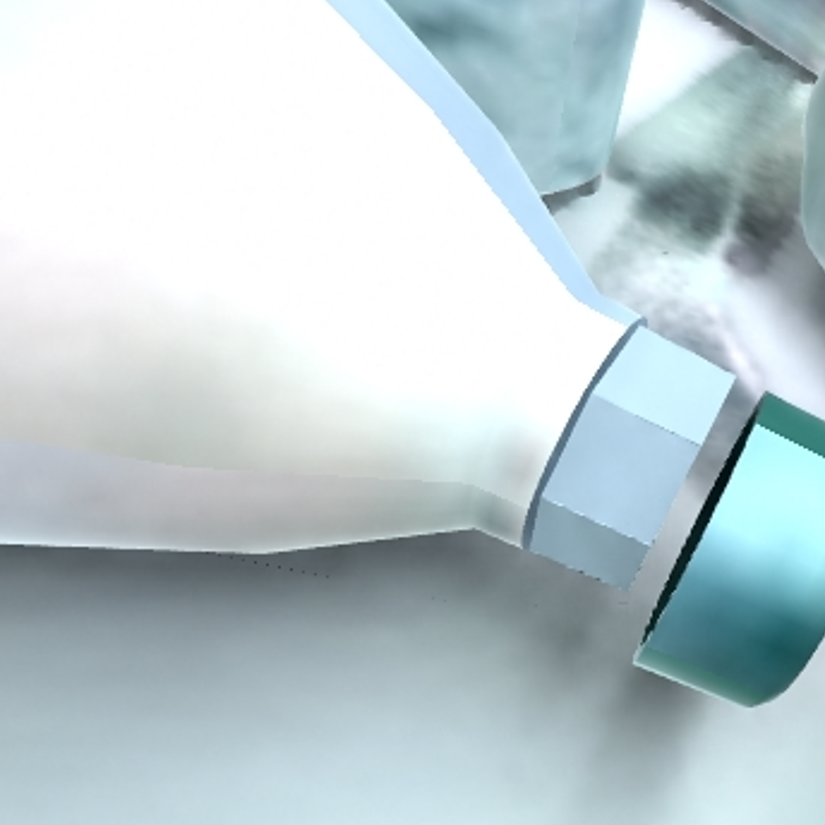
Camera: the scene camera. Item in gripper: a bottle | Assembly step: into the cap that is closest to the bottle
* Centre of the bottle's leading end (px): (685, 478)
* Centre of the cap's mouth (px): (700, 522)
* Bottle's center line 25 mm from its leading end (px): (473, 377)
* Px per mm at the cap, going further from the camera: 0.4
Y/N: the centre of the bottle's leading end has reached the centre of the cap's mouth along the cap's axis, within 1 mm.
No
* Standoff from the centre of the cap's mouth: 3.8 mm
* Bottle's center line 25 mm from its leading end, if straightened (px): (473, 378)
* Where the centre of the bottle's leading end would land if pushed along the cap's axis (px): (714, 492)
